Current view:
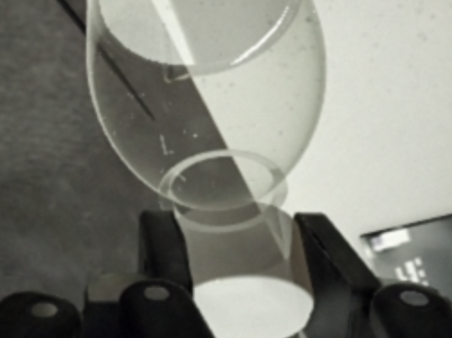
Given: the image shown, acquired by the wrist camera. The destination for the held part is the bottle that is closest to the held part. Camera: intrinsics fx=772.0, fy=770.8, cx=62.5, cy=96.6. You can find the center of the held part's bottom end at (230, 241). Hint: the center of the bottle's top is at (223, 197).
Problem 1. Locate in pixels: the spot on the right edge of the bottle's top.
(288, 189)
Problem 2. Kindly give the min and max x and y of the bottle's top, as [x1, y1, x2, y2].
[159, 155, 288, 234]
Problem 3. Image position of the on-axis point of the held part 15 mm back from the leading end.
(239, 303)
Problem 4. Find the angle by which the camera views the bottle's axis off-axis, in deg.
53°
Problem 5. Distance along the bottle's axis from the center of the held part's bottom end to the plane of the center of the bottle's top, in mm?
26.9 mm
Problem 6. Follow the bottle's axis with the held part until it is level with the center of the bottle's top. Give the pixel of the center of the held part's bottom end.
(216, 148)
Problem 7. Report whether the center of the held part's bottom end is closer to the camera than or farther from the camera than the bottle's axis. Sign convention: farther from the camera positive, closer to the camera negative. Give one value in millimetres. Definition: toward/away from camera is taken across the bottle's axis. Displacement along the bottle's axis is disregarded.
-19.6
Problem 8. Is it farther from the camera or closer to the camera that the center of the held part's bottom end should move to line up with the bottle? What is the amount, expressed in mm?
Farther, 19.6 mm
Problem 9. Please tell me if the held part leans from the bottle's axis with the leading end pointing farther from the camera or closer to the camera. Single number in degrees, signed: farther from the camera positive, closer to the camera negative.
-1
